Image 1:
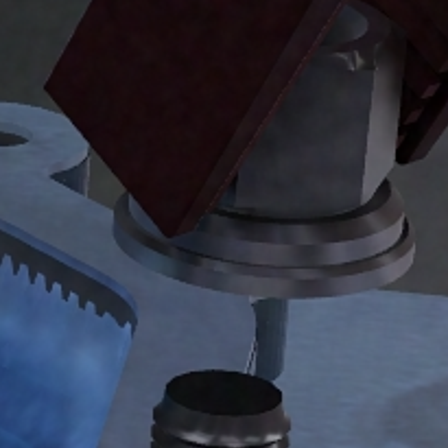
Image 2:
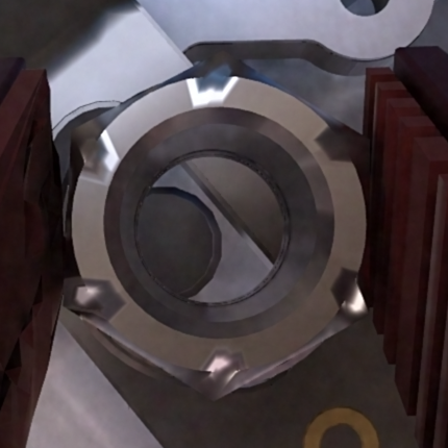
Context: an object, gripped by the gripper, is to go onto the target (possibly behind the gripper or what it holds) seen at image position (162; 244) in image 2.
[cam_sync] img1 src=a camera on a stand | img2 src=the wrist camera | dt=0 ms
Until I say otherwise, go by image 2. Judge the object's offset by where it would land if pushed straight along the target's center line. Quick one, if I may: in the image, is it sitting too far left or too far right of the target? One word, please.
right

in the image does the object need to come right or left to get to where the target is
left

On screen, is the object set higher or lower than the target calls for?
higher

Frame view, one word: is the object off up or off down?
up
